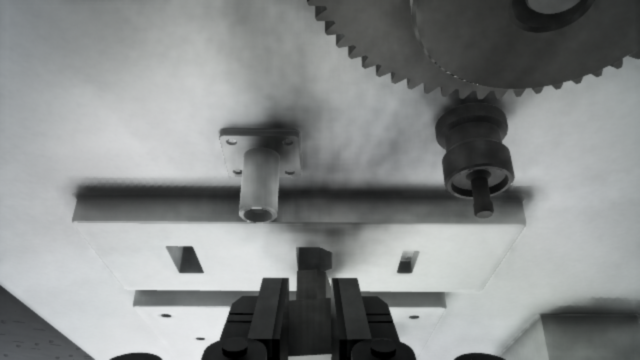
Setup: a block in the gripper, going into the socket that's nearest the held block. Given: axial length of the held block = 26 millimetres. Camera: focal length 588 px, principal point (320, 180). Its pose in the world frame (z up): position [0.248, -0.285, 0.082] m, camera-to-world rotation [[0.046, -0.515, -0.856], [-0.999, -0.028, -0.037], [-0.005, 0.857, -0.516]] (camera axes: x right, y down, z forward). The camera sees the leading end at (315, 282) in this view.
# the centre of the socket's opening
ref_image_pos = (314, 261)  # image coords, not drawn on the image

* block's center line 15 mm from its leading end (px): (315, 330)
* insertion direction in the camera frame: [0.00, -0.86, 0.52]
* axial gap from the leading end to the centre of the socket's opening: 3 mm
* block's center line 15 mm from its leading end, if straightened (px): (315, 332)
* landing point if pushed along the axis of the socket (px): (315, 272)
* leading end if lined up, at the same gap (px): (314, 271)

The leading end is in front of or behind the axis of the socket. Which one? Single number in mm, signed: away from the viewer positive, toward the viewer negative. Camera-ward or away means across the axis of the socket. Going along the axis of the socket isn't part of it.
9

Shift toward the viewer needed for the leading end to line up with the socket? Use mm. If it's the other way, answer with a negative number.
9

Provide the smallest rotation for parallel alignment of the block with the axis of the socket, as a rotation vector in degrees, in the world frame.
[0, -5, 0]

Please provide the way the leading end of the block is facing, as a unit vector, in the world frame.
[-0.09, 0.00, -1.00]

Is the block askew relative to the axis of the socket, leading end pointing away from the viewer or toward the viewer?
away

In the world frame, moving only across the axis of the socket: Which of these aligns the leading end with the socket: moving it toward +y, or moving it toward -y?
+y

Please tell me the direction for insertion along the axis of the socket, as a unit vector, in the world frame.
[0.00, 0.00, -1.00]

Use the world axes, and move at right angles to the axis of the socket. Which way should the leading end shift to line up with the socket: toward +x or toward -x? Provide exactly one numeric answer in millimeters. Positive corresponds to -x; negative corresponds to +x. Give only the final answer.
-9
